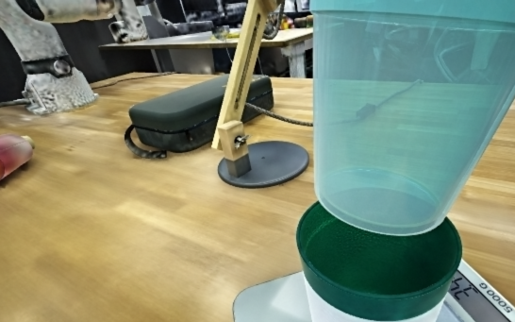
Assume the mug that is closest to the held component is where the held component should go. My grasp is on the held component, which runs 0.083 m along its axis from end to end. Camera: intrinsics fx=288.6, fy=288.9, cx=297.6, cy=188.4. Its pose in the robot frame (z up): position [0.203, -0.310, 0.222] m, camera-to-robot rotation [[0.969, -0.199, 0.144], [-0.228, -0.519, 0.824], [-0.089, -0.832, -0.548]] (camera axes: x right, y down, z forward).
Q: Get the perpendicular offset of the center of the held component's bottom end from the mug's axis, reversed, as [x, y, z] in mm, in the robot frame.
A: [-0.2, 0.0, 0.0]
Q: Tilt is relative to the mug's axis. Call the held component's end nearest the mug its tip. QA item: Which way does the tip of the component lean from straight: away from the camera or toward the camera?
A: The tip leans 6.5° toward the camera.
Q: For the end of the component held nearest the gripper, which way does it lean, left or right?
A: right
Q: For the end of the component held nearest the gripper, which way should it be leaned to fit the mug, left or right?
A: left
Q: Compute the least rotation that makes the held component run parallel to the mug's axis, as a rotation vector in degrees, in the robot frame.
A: [2, -10, 0]
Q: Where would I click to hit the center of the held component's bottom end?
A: [376, 197]
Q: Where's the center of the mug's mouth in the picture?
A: [374, 230]
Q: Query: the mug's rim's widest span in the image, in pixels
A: 159
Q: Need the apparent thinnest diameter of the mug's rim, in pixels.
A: 104
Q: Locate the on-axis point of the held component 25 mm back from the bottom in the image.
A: [389, 144]
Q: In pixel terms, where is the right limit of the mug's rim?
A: [457, 238]
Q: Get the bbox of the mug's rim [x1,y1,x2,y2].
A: [299, 188, 458, 293]
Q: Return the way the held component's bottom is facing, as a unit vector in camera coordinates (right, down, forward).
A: [-0.07, 0.87, 0.49]
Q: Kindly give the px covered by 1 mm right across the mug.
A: 2.2
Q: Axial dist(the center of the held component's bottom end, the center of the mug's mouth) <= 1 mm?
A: No
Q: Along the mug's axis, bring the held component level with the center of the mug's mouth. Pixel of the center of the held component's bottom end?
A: [374, 230]
